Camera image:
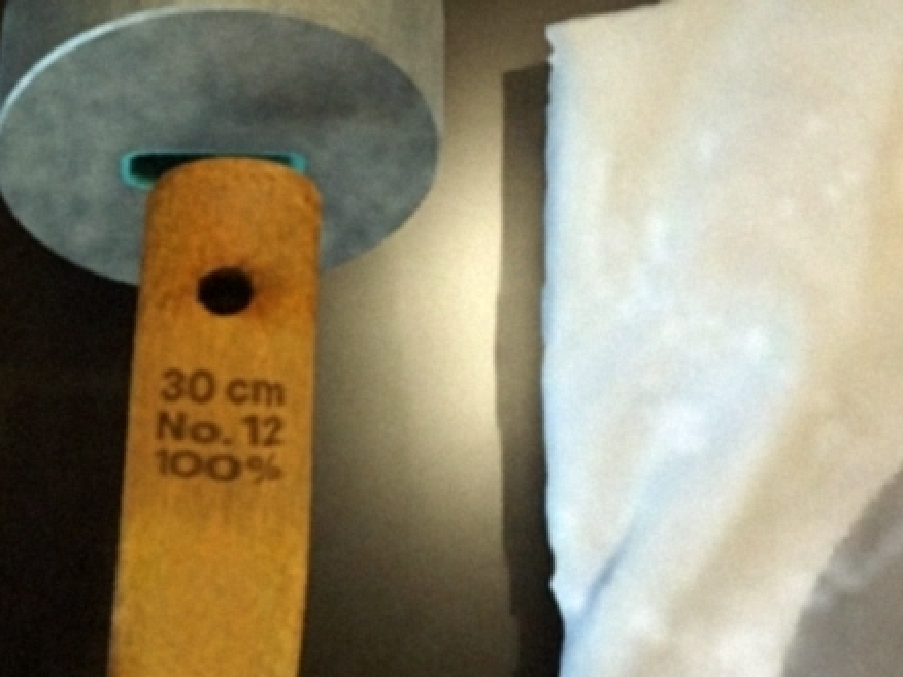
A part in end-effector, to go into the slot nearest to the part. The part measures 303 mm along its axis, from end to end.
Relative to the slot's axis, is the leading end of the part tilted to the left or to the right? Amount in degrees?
1 degree right
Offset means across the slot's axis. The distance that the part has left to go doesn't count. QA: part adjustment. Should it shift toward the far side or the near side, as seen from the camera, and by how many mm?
Far side, 11.5 mm
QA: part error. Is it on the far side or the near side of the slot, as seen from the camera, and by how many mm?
Near side, 11.5 mm
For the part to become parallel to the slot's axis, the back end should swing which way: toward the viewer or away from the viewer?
Away
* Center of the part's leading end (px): (234, 175)
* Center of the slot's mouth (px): (211, 172)
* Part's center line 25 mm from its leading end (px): (224, 339)
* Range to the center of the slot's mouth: 21.9 cm
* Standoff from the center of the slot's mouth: 0.88 cm
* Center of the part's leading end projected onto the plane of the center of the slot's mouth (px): (237, 115)
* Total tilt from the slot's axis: 5 degrees
